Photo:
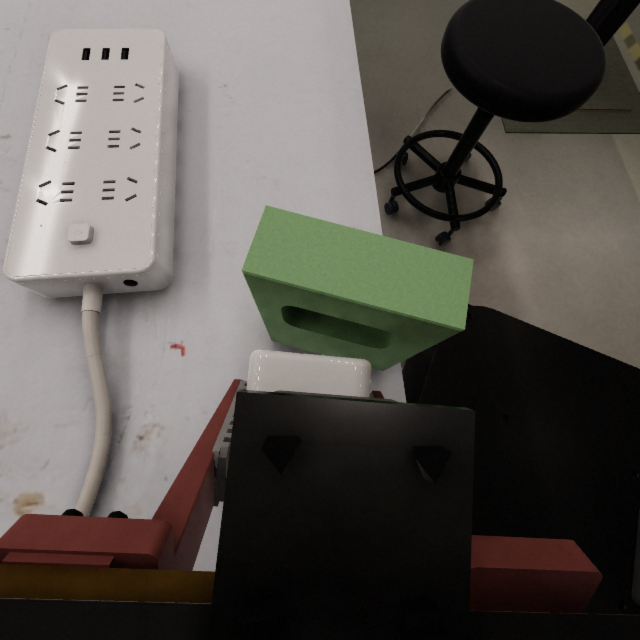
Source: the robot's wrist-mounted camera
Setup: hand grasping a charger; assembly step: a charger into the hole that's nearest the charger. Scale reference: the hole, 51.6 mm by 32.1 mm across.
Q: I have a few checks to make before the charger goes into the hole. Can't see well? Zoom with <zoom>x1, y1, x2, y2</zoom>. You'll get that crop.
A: <zoom>150, 200, 440, 490</zoom>
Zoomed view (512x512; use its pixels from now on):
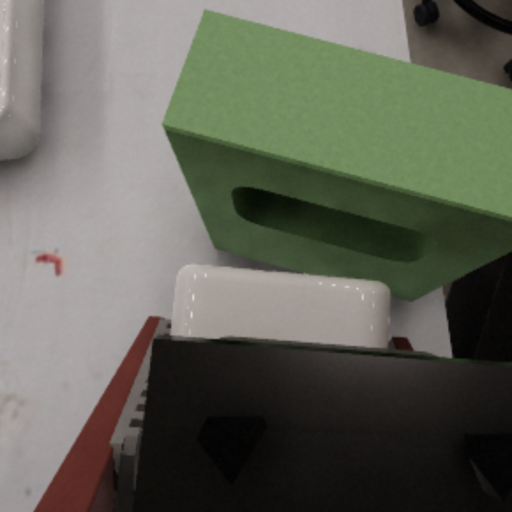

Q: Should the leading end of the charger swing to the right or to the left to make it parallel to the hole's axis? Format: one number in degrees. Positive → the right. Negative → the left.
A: 10

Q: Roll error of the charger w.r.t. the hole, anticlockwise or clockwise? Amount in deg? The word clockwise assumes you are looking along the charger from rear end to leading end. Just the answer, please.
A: 2° anticlockwise

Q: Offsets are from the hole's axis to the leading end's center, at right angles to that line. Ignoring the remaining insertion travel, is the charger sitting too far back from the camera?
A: No.

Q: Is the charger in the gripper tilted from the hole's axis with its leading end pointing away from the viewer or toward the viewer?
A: toward

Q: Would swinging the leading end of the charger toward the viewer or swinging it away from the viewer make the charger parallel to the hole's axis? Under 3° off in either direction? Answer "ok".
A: away

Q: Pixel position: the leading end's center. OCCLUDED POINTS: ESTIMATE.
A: (286, 272)

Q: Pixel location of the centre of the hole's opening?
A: (329, 228)

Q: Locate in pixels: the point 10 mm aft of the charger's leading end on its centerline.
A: (282, 316)

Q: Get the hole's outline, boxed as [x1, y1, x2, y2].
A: [231, 187, 436, 262]

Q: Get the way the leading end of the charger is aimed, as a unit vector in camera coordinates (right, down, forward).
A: [0.09, -0.99, 0.11]

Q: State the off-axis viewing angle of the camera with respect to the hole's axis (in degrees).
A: 74

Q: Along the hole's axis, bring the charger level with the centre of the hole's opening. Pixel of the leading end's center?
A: (303, 210)

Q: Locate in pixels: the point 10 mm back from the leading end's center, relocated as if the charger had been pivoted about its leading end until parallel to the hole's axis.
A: (274, 314)
